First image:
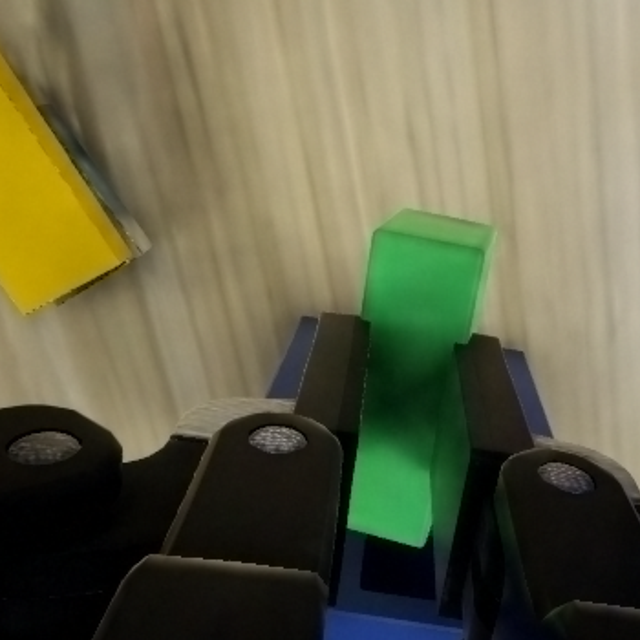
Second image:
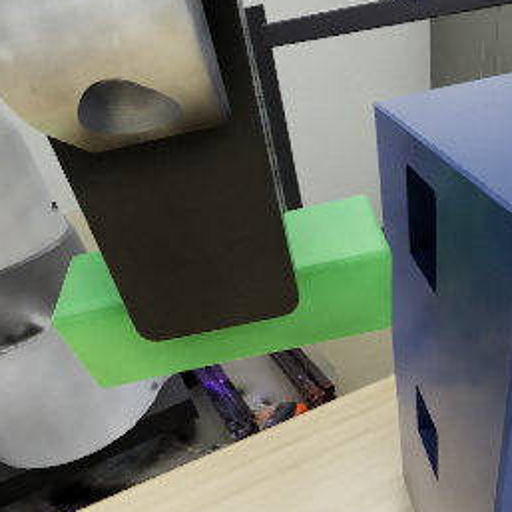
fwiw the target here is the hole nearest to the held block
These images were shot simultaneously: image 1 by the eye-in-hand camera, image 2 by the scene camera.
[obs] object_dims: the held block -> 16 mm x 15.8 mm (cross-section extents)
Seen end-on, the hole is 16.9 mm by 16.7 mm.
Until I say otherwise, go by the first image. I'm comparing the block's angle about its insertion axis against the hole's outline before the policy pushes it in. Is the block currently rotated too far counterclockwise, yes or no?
No.
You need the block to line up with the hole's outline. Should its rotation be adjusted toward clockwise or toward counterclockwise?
It should be adjusted toward counterclockwise.
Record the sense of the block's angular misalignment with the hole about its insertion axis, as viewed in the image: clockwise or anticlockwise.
clockwise
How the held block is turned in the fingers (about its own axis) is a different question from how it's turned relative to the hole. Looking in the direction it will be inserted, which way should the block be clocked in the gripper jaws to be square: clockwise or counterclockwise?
Counterclockwise
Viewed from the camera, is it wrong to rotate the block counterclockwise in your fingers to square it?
No
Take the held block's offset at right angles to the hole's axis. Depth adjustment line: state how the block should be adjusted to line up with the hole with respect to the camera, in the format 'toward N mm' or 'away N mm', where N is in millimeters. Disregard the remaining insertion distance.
toward 1.2 mm
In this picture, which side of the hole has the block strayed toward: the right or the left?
It has strayed toward the left.
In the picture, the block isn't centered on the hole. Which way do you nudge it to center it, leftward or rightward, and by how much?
Rightward, 5.9 mm
